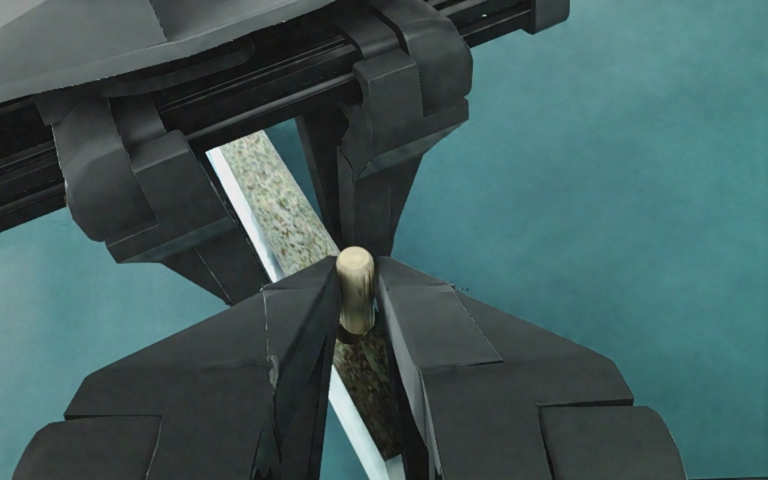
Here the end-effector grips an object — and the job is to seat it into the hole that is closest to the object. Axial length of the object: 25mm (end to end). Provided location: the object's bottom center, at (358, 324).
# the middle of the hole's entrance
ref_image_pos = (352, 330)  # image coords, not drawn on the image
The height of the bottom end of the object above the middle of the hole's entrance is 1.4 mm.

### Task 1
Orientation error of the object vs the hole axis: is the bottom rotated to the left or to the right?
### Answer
left
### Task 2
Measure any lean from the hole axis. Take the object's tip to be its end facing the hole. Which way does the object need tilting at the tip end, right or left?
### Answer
Right
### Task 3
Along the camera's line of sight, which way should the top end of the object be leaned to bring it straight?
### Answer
Away from the camera
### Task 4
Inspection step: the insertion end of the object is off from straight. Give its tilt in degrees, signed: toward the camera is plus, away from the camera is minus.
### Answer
-6°
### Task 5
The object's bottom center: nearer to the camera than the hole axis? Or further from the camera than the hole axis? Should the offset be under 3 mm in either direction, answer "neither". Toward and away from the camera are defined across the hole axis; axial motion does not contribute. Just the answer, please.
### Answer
neither
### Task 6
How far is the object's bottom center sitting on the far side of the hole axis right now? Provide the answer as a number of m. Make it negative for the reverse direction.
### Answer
0.000
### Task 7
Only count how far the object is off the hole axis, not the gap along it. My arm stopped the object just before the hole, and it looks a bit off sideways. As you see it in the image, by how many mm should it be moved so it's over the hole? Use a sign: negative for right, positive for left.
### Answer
+2 mm
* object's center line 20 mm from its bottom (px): (355, 270)
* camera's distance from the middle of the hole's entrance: 17.8 cm
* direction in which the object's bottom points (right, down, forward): [0.00, 0.66, 0.75]
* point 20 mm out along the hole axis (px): (336, 272)
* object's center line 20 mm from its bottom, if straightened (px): (342, 265)
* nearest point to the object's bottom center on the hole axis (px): (351, 326)
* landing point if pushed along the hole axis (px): (359, 327)
